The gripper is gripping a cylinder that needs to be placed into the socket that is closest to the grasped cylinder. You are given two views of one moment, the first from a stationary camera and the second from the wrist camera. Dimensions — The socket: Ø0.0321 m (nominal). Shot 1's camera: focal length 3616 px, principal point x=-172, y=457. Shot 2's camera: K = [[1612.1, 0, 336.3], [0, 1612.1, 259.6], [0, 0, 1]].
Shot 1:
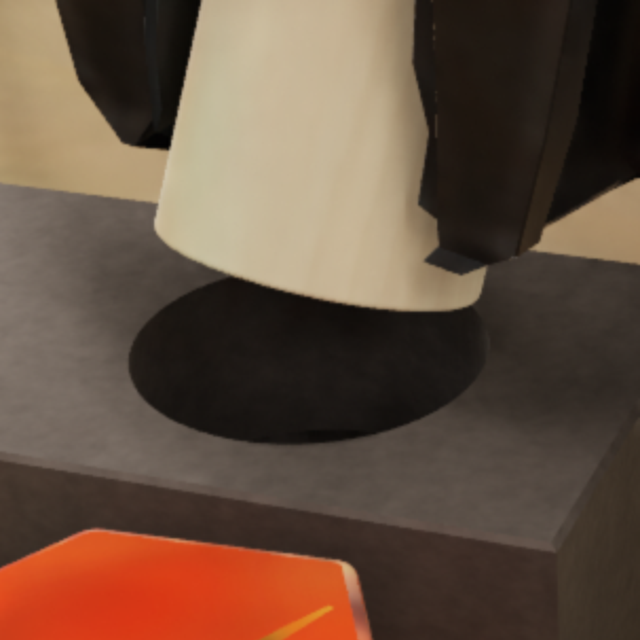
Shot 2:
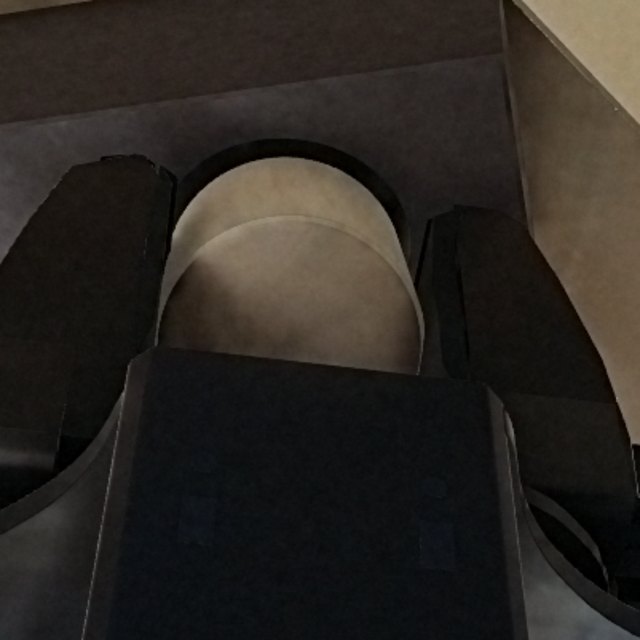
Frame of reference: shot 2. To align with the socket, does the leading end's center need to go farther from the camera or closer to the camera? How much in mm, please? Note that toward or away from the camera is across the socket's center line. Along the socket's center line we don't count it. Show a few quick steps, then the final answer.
Shot 2: leading end at x=284, y=271, socket at x=286, y=242
Shot 1: leading end at x=315, y=262, socket at x=307, y=350
Let g be the gap along the axis, d the offset away from shot 2's camera, and s the offset to the right in shot 2
s ≈ 0.2 mm
In shot 2 it looks 3.6 mm out along the axis: 0.6 g + 0.8 d = 3.6
In shot 1 it looks 7.7 mm out along the axis: 0.87 g - 0.38 d - 0.32 s = 7.7
Solving: g = 8.2 mm, d = -1.7 mm
So: 1.7 mm farther
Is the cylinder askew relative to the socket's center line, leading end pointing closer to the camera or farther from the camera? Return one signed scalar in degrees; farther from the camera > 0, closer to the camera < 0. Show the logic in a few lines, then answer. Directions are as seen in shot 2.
Leading end at x=284, y=271
30 mm back along its center line: x=289, y=348
If it were straight, that would be at x=267, y=439
The difference has a component of 78.3 px closer to the camera
At about 6.86 px/mm, that's 78.3 / 6.86 = 11.4 mm
Its rear end leans asin(11.4 / 30) = 22° that way, so its leading end points farther from the camera
So: 22
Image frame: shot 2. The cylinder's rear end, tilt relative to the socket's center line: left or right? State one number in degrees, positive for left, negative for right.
-3
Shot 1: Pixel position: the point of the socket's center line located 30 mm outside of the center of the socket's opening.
x=287, y=45
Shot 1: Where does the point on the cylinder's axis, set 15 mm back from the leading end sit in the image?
x=353, y=98
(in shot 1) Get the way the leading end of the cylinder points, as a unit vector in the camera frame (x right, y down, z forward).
[-0.18, 0.94, 0.29]
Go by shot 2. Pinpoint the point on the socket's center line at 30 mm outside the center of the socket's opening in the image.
x=269, y=400
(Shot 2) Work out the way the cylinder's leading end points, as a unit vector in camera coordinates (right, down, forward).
[-0.05, -0.27, 0.96]
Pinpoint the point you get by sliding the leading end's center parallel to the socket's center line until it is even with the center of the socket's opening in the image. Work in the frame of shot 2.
x=288, y=232
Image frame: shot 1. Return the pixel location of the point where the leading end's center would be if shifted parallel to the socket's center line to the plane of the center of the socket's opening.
x=320, y=342
